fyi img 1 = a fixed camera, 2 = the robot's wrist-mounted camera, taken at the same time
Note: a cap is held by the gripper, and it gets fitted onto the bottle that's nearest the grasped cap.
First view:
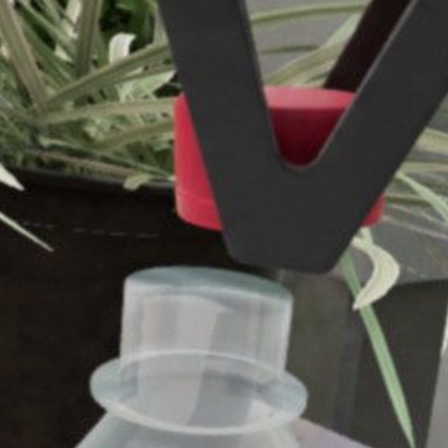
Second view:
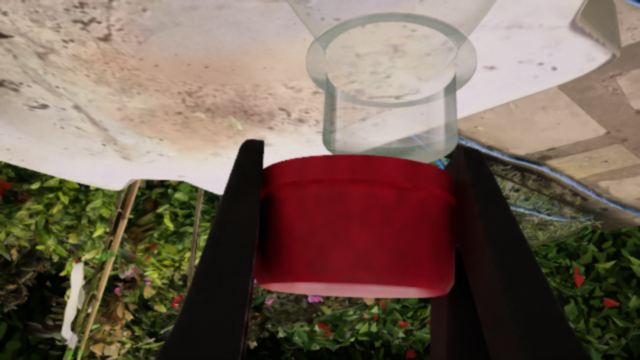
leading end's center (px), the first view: (281, 212)
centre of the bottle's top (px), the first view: (211, 288)
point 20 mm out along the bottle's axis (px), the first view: (222, 158)
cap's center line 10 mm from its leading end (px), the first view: (281, 148)
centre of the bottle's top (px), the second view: (389, 142)
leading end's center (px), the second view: (355, 181)
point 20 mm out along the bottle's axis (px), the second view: (387, 247)
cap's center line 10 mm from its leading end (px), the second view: (353, 241)
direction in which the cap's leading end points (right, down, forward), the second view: [0.04, -0.97, 0.24]
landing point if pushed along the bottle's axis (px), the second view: (357, 116)
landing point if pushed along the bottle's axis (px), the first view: (273, 283)
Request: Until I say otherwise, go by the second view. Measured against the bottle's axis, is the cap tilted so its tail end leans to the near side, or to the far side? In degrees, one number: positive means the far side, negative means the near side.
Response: 7
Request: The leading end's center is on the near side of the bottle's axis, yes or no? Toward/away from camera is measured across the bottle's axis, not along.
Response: yes
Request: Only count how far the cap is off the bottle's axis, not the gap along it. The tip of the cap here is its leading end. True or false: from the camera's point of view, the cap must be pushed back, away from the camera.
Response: True
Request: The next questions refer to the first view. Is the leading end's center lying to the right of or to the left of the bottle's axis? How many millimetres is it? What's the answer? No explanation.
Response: right, 10 mm
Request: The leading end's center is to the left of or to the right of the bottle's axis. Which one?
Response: right
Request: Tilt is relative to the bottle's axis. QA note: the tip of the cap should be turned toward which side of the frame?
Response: Left
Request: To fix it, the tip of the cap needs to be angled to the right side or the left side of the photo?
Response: It needs to be angled to the left side.
